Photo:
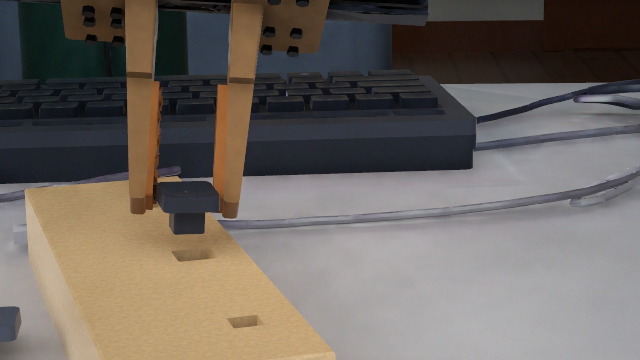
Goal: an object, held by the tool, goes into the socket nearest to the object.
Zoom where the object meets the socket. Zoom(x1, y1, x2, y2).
zoom(130, 160, 260, 290)
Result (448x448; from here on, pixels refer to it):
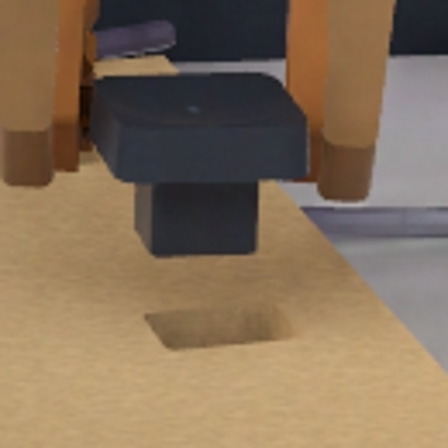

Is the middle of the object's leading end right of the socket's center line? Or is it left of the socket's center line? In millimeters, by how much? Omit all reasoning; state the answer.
2 mm left

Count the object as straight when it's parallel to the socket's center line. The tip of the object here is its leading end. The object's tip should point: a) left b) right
b

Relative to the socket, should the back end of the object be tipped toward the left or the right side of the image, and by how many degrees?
Toward the left side, 4 degrees

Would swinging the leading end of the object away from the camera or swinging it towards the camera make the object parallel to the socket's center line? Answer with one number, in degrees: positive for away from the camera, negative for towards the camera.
-2

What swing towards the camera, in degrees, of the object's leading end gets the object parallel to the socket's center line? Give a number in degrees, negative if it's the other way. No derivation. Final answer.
2

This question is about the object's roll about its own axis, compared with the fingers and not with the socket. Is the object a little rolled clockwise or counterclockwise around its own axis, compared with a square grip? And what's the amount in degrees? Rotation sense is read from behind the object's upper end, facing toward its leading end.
12° counterclockwise

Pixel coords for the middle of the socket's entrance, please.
(220, 326)

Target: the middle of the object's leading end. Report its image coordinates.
(195, 239)

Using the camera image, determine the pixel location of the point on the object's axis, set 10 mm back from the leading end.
(199, 118)

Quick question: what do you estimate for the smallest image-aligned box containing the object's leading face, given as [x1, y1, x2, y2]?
[132, 221, 259, 257]

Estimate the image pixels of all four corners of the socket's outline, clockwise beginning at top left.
(140, 314), (272, 301), (302, 338), (167, 351)

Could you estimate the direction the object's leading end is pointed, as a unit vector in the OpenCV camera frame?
[-0.05, 0.96, 0.27]

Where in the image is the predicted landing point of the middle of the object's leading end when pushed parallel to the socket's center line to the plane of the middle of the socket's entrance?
(198, 333)

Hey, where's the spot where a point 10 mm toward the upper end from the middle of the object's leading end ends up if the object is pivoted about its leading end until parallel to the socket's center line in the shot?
(190, 117)

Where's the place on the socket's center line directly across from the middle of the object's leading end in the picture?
(217, 232)
